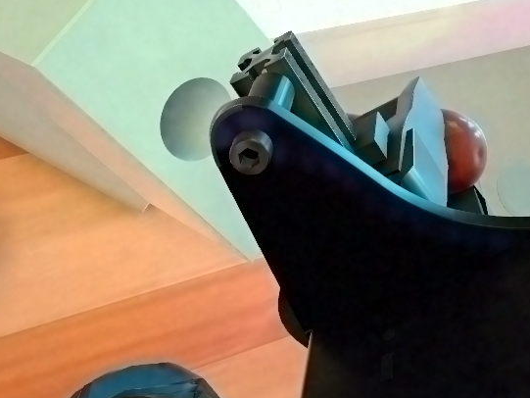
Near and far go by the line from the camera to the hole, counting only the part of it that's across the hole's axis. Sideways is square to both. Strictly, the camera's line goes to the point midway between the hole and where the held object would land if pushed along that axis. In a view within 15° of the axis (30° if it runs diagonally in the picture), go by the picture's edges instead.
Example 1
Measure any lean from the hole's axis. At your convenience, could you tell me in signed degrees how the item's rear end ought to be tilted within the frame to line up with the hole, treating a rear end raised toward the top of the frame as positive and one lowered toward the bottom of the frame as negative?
-12.4°
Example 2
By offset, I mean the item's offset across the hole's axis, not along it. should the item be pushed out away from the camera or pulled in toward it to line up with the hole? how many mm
pushed out away from the camera, 2.5 mm
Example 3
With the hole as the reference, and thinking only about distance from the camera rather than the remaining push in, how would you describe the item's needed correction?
Further from the camera
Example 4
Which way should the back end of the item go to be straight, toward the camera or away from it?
Toward the camera, by 7.0°.
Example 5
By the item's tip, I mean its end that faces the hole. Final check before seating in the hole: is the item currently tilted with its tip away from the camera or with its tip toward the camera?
It is tilted with its tip 7.0° toward the camera.
